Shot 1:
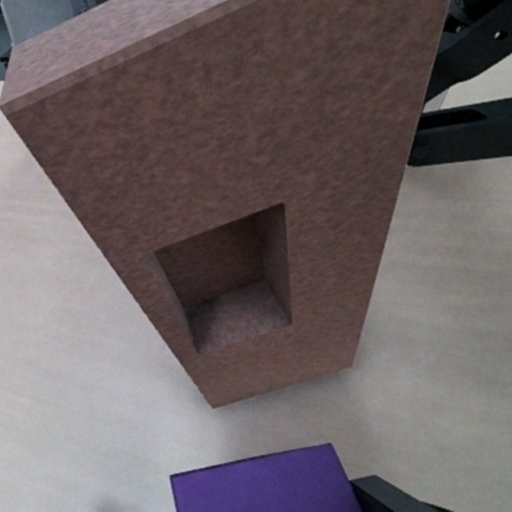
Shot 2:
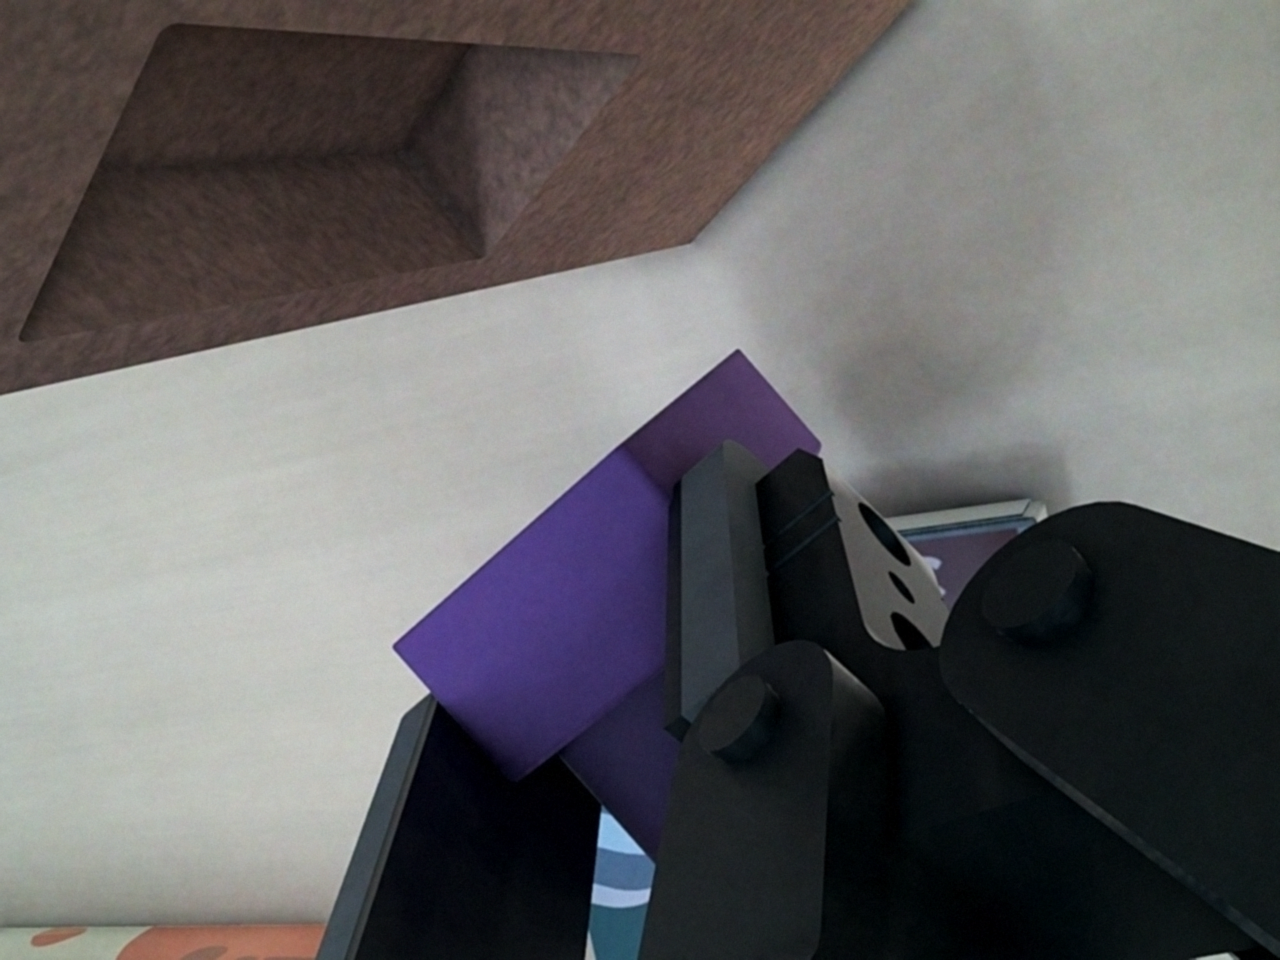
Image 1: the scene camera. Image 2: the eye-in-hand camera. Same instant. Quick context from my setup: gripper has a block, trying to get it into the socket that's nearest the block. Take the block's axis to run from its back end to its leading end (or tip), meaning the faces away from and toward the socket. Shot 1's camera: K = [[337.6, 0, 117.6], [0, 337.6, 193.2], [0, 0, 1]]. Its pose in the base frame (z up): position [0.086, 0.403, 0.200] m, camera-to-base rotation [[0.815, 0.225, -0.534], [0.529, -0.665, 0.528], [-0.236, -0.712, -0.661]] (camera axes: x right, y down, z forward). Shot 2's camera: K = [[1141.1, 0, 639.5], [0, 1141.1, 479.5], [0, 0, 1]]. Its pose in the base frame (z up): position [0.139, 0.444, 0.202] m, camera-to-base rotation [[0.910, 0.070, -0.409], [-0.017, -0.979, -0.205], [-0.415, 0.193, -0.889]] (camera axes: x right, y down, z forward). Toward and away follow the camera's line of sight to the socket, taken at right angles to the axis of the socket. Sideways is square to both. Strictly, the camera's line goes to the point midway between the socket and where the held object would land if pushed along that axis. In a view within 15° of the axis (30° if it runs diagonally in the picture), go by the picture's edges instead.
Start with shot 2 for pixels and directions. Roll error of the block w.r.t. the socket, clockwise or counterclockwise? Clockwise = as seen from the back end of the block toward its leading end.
Clockwise

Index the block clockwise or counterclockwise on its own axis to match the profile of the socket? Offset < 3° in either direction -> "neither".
Counterclockwise

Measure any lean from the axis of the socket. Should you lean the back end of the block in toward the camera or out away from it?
toward

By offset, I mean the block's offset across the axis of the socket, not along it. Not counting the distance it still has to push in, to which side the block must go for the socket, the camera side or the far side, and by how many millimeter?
To the camera side, 27.6 mm.

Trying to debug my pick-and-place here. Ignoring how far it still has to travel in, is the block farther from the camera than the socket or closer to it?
Farther
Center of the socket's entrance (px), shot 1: (231, 296)
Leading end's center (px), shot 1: (229, 463)
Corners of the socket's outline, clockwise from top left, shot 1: (141, 255), (284, 201), (292, 324), (198, 355)
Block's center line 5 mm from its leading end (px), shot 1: (236, 488)
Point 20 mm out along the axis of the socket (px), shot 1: (265, 370)
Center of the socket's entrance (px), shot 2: (376, 177)
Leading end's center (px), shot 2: (594, 471)
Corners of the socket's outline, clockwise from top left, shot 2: (163, 22), (642, 54), (486, 257), (14, 344)
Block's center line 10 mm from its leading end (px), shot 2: (650, 535)
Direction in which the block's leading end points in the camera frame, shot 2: [-0.66, -0.75, -0.02]
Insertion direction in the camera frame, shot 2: [-0.62, -0.77, 0.12]
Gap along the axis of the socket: 31.4 mm
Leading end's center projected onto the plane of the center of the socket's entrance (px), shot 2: (433, 270)
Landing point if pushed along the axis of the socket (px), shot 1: (190, 344)

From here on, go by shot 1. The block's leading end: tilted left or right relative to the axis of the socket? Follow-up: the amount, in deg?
Right, 3°

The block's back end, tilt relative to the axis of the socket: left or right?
Left
